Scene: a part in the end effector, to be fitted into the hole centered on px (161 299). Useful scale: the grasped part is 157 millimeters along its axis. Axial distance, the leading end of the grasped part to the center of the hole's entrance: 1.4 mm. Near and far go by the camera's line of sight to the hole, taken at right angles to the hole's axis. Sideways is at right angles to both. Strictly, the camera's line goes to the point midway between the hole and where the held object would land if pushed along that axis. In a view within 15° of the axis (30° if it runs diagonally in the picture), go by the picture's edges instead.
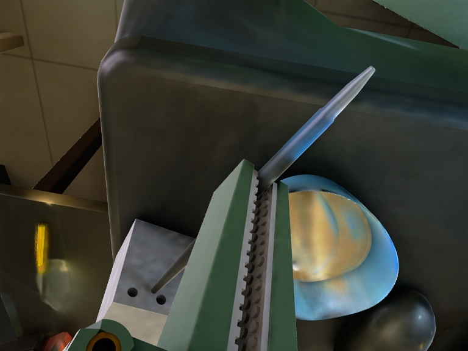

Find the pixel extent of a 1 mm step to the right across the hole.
1.8

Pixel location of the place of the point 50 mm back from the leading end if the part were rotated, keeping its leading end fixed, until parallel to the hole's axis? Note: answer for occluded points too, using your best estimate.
(190, 237)

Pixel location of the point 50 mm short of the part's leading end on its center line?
(195, 248)

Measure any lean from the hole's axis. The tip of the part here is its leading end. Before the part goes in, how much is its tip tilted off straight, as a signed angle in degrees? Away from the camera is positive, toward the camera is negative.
+4°

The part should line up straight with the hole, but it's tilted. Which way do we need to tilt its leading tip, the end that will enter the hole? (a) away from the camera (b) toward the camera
b

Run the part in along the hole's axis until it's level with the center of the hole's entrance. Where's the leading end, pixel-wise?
(152, 292)

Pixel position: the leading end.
(153, 291)
